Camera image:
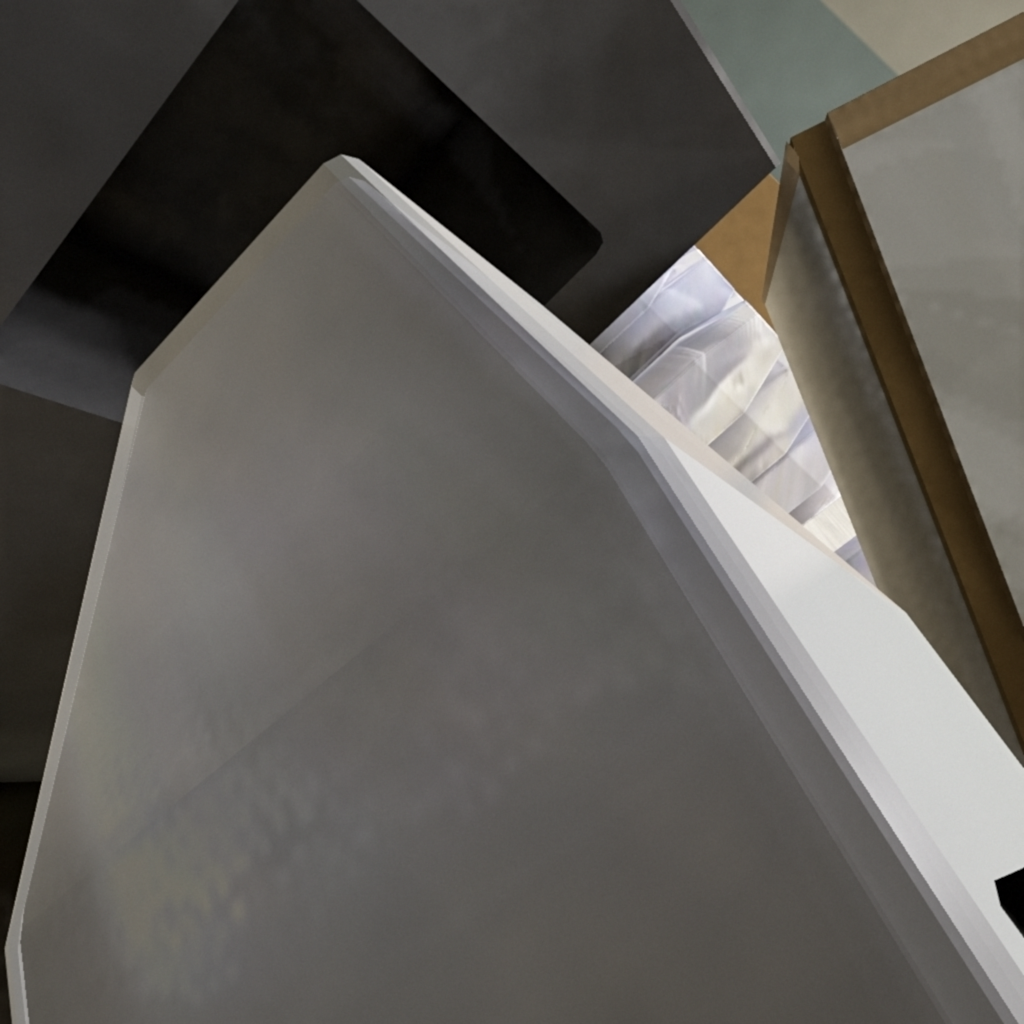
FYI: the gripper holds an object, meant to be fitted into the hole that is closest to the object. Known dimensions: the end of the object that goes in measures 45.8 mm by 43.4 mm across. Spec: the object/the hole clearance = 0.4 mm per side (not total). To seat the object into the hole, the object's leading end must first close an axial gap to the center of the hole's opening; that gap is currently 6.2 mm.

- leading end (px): [353, 346]
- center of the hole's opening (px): [329, 298]
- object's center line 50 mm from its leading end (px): [581, 847]
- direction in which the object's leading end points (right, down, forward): [-0.39, -0.76, 0.51]
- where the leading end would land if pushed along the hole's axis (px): [332, 305]
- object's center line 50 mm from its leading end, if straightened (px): [612, 832]
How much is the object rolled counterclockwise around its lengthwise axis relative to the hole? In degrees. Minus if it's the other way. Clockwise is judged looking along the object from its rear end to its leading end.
-1
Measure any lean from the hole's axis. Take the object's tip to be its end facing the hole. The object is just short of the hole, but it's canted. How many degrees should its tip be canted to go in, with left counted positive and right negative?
+3°
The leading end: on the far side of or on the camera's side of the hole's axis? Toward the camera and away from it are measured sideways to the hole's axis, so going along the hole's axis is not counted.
far side
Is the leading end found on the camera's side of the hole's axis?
no
